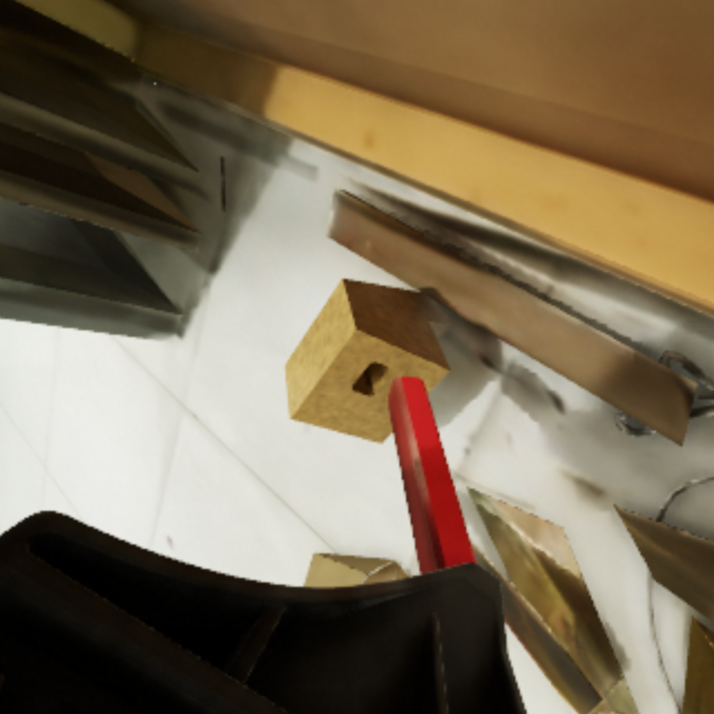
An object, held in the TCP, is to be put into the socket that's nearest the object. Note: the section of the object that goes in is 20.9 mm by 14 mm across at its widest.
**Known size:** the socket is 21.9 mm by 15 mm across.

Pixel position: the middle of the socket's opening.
[372, 379]
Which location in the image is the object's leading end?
[403, 386]
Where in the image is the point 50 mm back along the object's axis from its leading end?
[422, 465]
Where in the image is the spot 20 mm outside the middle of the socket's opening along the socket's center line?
[380, 407]
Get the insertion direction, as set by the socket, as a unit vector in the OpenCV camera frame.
[-0.25, -0.71, 0.65]
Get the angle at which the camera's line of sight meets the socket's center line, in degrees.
44°
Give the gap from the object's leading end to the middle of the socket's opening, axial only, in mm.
16.1 mm
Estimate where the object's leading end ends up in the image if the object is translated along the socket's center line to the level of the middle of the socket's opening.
[396, 364]
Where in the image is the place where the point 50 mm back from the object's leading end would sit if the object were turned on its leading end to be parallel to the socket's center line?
[431, 467]
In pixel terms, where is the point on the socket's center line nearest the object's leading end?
[378, 401]
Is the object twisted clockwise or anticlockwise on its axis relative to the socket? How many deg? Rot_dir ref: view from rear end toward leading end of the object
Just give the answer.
anticlockwise, 22°
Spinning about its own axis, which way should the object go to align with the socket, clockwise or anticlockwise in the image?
It should go clockwise.
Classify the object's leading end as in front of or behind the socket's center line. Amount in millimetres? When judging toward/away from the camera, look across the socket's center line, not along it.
in front, 5.2 mm
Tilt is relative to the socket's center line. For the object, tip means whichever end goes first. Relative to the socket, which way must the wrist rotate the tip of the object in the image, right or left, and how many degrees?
Left, 4 degrees
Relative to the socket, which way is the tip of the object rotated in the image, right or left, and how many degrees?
Right, 4 degrees
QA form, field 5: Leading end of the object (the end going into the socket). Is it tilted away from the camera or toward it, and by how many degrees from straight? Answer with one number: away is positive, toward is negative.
4°
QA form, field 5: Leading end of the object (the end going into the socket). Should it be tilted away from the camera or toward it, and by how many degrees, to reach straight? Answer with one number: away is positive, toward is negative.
-4°
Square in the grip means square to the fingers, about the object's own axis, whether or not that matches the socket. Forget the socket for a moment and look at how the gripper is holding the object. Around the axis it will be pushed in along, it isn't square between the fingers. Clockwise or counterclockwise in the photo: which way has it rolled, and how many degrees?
counterclockwise, 21 degrees
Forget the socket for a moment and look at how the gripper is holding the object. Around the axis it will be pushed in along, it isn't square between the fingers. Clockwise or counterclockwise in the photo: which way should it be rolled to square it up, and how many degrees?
clockwise, 21 degrees
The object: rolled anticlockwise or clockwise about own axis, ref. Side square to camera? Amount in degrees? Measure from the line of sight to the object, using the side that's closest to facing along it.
clockwise, 24°
